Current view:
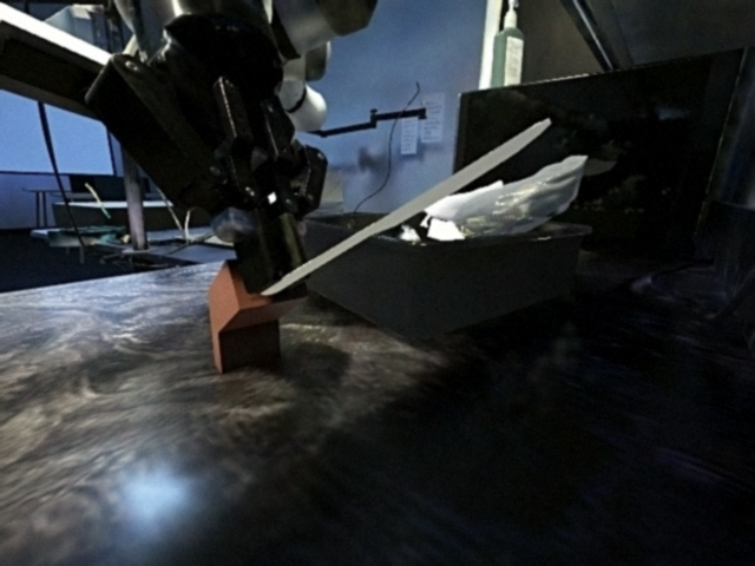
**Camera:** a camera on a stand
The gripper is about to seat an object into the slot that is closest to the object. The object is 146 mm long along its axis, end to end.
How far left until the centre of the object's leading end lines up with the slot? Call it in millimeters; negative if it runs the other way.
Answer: -0.5
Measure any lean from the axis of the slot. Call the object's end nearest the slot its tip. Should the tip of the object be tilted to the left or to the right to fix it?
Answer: The tip should be tilted to the right.
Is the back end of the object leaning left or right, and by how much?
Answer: Right, 21°
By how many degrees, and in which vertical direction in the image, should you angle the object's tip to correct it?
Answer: 11° up
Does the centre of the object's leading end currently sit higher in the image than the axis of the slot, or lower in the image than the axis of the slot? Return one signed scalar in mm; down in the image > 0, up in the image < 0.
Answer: 0.0
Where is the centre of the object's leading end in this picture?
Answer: (264, 293)
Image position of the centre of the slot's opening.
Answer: (262, 297)
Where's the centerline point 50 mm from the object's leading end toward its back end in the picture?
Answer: (336, 251)
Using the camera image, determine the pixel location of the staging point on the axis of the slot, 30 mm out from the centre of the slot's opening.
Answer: (281, 278)
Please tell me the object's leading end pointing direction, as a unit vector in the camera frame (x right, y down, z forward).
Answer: [-0.80, 0.40, 0.45]
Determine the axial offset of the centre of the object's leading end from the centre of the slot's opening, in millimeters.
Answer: 5.8 mm
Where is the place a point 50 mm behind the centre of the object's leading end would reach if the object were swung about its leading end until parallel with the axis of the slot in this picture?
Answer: (301, 257)
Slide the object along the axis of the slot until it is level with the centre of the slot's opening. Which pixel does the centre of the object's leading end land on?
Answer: (261, 297)
